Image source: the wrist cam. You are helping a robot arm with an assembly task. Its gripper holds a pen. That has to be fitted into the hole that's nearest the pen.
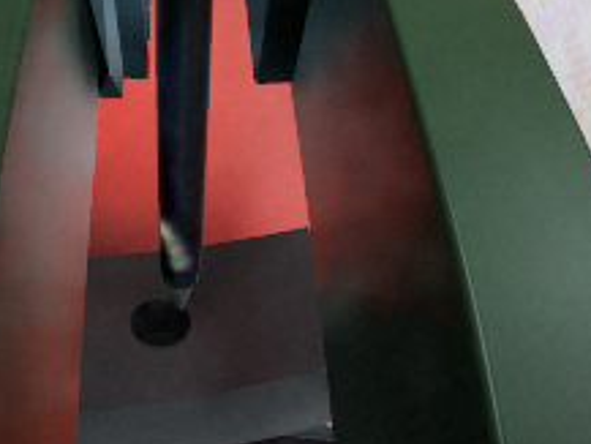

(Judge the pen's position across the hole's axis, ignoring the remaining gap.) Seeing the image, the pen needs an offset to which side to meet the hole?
The left
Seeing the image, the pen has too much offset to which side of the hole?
The right
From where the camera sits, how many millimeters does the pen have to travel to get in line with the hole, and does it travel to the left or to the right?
4.2 mm, to the left
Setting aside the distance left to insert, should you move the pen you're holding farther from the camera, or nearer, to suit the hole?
Nearer
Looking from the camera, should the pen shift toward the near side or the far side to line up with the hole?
Near side
